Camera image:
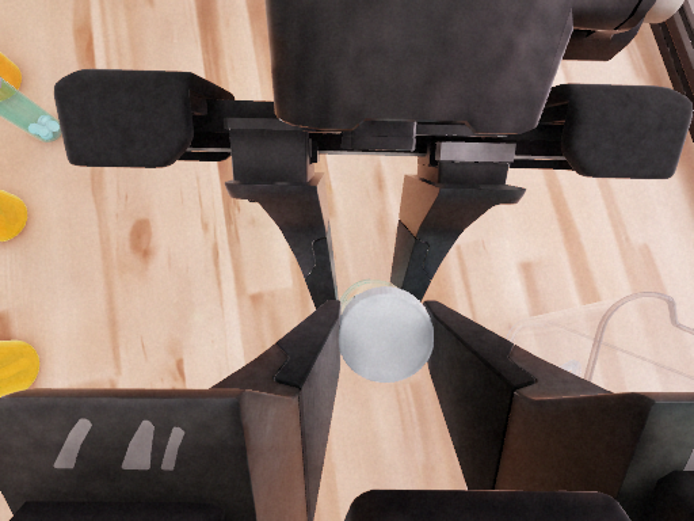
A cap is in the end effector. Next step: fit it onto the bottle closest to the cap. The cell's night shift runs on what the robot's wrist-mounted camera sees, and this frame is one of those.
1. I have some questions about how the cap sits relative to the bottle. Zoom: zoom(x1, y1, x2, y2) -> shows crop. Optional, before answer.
zoom(300, 260, 480, 440)
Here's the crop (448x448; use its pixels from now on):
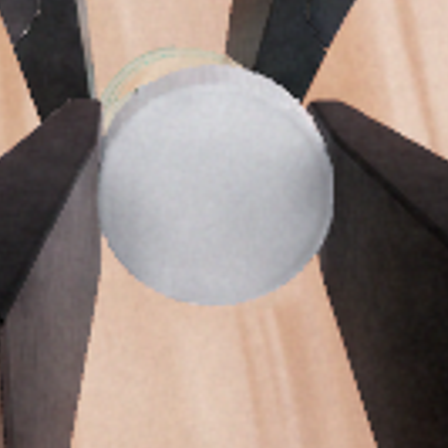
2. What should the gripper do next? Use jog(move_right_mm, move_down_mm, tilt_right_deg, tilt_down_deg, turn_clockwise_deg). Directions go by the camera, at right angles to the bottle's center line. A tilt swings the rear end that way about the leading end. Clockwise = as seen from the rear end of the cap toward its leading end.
jog(-1.2, -4.0, 4, -22, 0)
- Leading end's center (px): [210, 173]
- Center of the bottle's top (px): [190, 138]
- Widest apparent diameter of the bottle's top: 186 px
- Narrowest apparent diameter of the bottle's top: 178 px
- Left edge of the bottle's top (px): [98, 138]
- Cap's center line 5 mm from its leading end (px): [213, 192]
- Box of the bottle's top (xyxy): [101, 48, 278, 231]
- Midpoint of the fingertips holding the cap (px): [202, 144]
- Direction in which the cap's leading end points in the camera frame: [0.03, -0.22, 0.98]
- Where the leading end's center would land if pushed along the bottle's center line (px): [199, 171]
